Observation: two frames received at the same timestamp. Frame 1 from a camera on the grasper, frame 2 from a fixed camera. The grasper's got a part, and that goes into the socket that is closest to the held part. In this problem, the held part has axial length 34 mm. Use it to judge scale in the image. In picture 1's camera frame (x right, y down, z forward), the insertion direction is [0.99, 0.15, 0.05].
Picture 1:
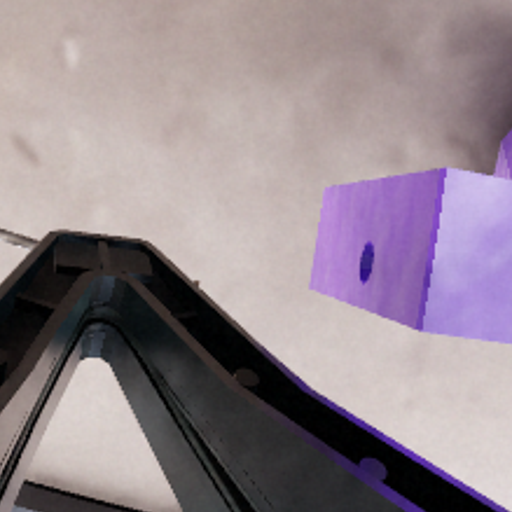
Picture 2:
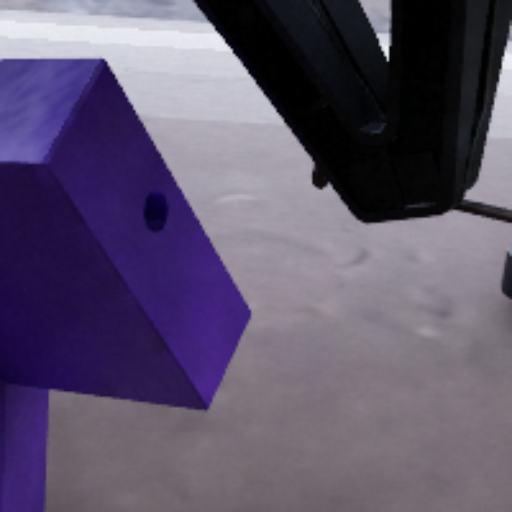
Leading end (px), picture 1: (195, 296)
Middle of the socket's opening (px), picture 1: (366, 262)
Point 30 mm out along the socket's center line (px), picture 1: (145, 228)
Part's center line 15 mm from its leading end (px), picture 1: (86, 261)
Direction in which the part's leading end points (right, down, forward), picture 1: [0.95, 0.30, -0.03]
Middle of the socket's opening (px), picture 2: (156, 211)
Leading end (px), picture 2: (320, 172)
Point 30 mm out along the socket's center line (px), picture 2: (355, 221)
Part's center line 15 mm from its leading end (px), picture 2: (422, 196)
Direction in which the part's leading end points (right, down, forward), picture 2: [-0.80, -0.27, 0.54]
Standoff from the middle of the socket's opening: 22.2 mm
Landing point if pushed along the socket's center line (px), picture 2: (177, 167)
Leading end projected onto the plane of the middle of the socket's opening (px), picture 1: (357, 319)

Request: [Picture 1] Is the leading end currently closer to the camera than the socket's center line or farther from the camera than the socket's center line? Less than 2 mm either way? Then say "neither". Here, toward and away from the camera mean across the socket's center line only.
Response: neither

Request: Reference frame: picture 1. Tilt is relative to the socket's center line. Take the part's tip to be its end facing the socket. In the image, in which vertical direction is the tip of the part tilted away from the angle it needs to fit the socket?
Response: Down

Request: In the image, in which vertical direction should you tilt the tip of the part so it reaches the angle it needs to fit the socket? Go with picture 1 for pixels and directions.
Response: Up

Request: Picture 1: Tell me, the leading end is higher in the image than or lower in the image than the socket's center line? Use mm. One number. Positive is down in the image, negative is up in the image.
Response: 7.8

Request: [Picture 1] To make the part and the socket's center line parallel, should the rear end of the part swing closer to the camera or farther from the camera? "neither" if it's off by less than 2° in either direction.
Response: Closer

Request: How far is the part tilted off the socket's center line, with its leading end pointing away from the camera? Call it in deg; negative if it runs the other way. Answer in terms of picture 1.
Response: -4
